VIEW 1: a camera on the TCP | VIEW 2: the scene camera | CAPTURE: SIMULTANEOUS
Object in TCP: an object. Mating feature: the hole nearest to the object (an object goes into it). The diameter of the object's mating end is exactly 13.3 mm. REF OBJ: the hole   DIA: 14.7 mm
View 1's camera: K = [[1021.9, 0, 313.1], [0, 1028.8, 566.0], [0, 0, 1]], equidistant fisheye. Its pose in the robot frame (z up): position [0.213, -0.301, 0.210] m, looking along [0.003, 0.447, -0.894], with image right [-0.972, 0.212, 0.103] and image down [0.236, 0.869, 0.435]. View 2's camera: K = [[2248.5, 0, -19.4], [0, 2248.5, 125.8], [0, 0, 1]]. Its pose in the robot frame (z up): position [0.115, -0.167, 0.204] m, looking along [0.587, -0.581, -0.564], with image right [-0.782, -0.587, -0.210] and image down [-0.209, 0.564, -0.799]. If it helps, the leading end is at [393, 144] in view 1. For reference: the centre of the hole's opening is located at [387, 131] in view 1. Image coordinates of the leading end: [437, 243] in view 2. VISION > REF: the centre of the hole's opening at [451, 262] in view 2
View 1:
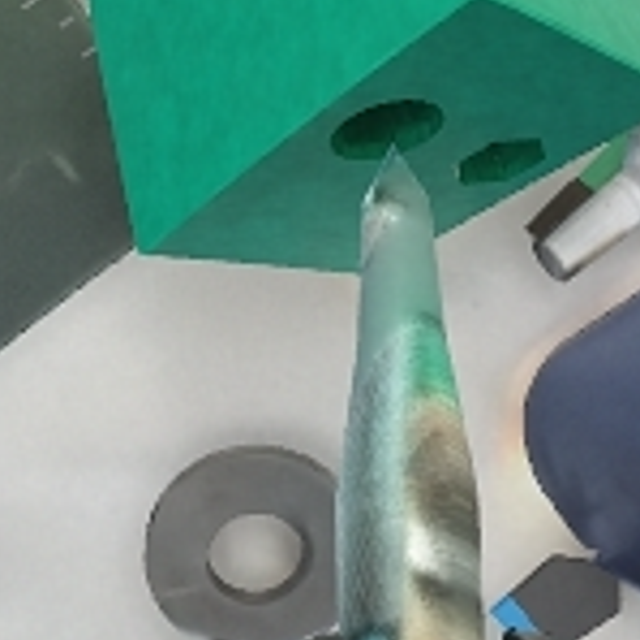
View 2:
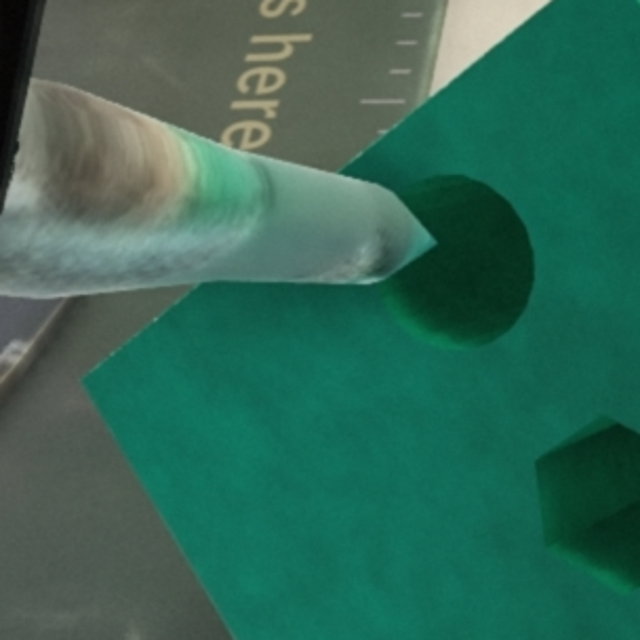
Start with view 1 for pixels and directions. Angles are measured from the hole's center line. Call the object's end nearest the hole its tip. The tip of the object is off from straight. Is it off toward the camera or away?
away
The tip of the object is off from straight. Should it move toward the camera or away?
toward
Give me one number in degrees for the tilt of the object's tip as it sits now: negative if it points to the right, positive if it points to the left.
-11°
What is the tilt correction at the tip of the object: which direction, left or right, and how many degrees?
Left, 11°
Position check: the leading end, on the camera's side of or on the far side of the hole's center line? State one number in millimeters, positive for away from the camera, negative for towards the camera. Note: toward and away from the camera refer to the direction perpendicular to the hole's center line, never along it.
-1.9
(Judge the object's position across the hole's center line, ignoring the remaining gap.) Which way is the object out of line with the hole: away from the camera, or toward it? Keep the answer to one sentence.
It is out of line toward the camera.
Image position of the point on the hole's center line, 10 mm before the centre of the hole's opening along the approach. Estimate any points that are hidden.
[408, 200]
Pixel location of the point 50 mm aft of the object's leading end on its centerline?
[409, 545]
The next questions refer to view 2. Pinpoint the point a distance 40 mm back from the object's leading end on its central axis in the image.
[90, 196]
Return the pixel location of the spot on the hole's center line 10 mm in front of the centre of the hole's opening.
[395, 276]
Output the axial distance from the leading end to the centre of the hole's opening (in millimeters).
2.9 mm
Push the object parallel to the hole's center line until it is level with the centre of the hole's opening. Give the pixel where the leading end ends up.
[453, 239]
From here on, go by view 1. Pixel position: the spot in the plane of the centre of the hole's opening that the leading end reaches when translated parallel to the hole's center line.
[386, 124]
